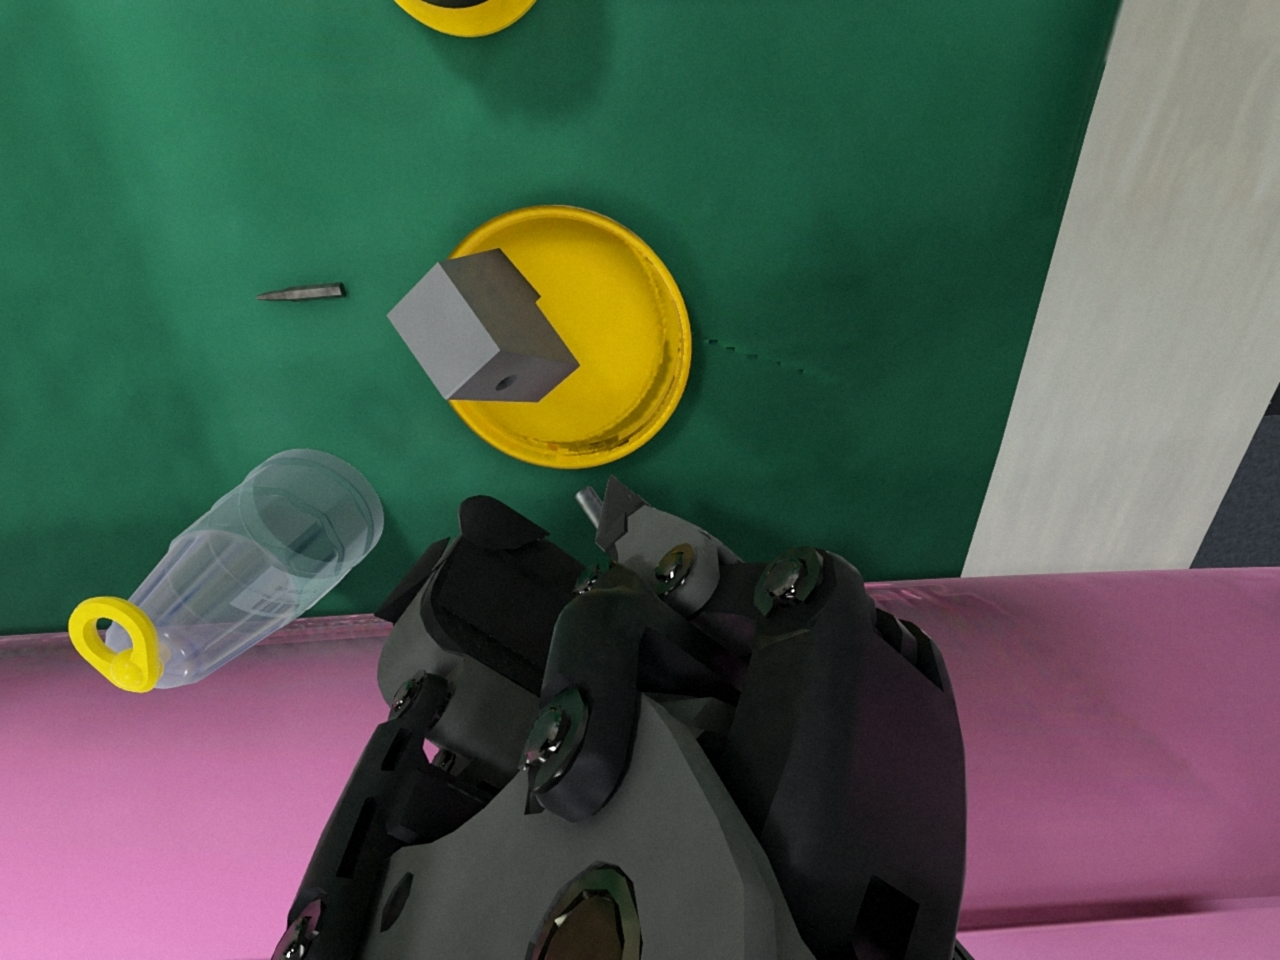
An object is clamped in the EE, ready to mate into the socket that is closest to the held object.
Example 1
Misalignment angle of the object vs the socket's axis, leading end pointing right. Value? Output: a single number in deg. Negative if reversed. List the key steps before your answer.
Leading end at (582, 490)
10 mm back along its center line: (606, 524)
If it were straight, that would be at (606, 524)
The difference has a component of 0.1 px right
At about 4.2 px/mm, that's 0.1 / 4.2 = 0.0 mm
Its back end leans asin(0.0 / 10) = 0° that way
Answer: 0
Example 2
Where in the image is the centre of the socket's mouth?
(506, 382)
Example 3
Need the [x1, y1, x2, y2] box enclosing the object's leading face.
[573, 485, 590, 496]
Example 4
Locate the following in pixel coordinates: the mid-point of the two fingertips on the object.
(609, 527)
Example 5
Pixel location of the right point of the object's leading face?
(590, 485)
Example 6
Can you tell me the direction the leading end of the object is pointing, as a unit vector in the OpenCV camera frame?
[-0.58, -0.81, 0.06]
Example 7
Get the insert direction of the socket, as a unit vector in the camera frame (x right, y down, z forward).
[-0.58, -0.81, 0.07]
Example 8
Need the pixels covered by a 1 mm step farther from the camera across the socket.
1.4
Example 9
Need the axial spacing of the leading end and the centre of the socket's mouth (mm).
33.0 mm
